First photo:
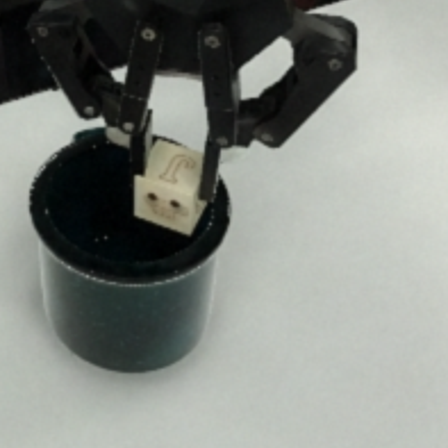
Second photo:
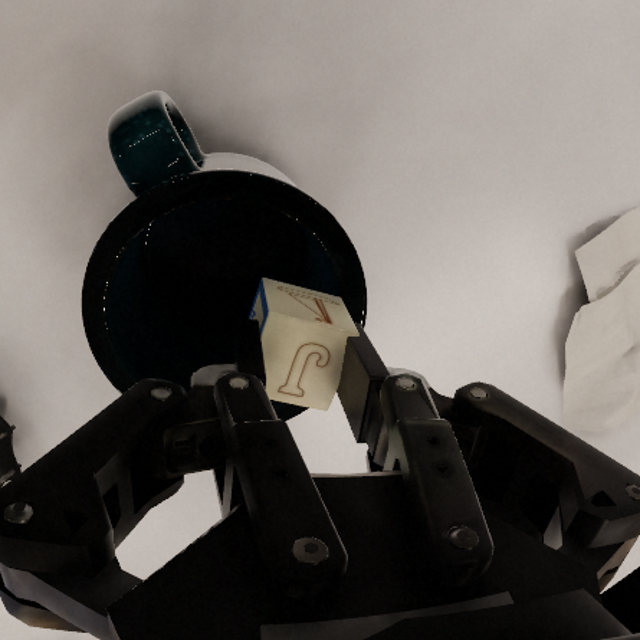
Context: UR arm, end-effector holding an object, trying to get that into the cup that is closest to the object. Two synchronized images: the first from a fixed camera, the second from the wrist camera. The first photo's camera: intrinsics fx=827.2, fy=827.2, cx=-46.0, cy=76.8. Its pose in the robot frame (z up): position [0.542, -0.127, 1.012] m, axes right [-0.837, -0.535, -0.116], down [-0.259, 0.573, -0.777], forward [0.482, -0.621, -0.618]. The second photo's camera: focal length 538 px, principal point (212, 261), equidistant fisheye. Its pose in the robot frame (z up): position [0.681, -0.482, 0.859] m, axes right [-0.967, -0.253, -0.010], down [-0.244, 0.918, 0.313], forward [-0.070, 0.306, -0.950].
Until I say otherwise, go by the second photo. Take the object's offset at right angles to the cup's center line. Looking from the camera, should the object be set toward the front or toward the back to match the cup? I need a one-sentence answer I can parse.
It should be set toward the front.
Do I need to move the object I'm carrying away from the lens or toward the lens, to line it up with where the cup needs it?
I need to move it toward the lens.
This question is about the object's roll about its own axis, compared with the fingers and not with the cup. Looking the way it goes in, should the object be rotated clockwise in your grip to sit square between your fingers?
No
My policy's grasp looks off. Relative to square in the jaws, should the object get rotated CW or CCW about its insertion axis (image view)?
CCW
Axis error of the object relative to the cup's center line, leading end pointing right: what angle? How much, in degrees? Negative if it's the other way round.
0.5
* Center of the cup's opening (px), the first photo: (127, 197)
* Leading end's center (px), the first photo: (172, 206)
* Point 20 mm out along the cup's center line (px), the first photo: (128, 170)
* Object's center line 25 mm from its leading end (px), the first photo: (174, 172)
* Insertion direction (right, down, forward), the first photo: [0.12, 0.78, 0.62]
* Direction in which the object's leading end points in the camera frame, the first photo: [0.13, 0.77, 0.62]
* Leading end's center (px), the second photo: (289, 323)
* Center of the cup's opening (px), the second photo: (224, 317)
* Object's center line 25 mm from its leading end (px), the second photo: (298, 357)
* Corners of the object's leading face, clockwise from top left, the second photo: (261, 276), (341, 297), (314, 367), (237, 349)
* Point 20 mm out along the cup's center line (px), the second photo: (225, 343)
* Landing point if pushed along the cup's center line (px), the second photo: (289, 323)
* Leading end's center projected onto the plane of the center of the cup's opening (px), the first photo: (172, 207)
